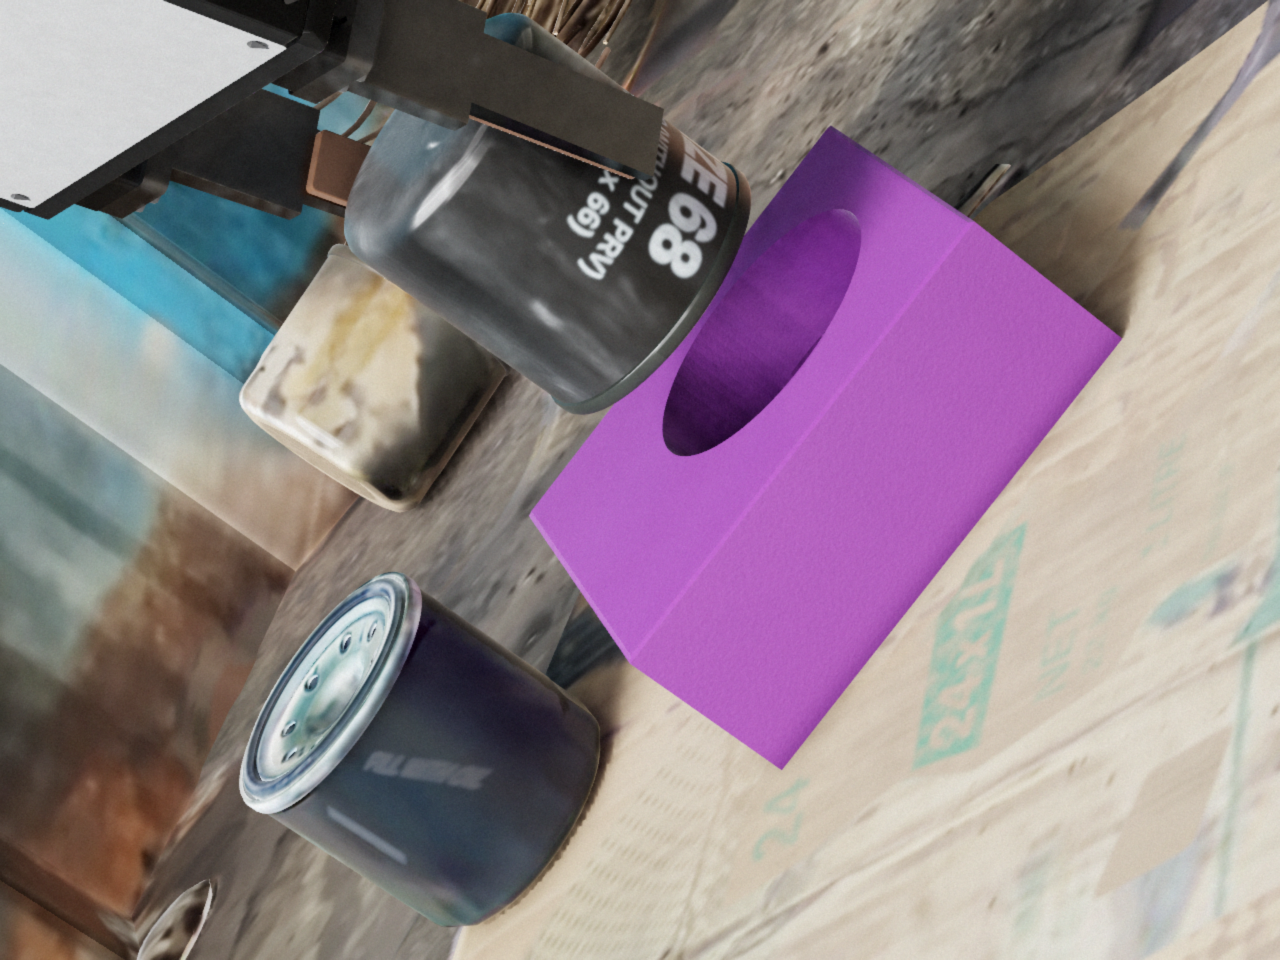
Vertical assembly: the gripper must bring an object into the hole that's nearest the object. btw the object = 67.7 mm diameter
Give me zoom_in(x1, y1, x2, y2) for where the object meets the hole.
zoom_in(310, 0, 1080, 770)
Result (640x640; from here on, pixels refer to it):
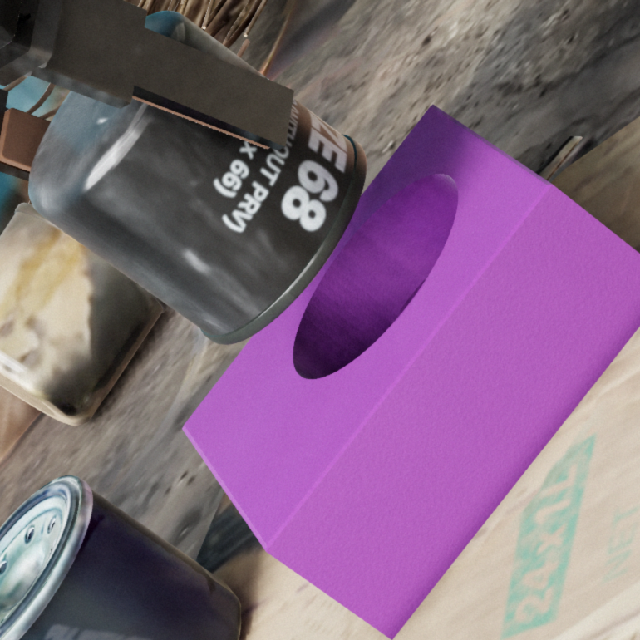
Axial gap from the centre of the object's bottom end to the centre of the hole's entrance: 26 mm
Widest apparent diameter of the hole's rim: 249 px
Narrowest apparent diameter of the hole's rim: 86 px
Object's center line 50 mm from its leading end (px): (149, 142)
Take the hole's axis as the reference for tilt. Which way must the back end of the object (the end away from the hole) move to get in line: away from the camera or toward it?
Away from the camera
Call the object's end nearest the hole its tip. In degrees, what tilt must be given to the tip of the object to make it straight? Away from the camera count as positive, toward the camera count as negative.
-2°
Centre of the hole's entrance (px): (374, 275)
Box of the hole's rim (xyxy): [293, 173, 458, 379]
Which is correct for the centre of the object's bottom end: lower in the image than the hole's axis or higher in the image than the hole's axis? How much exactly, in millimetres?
Lower, 7 mm
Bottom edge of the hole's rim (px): (299, 375)
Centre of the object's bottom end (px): (289, 245)
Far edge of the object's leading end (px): (257, 220)
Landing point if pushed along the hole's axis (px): (361, 299)
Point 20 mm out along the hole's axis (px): (320, 234)
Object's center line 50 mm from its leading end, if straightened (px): (149, 139)
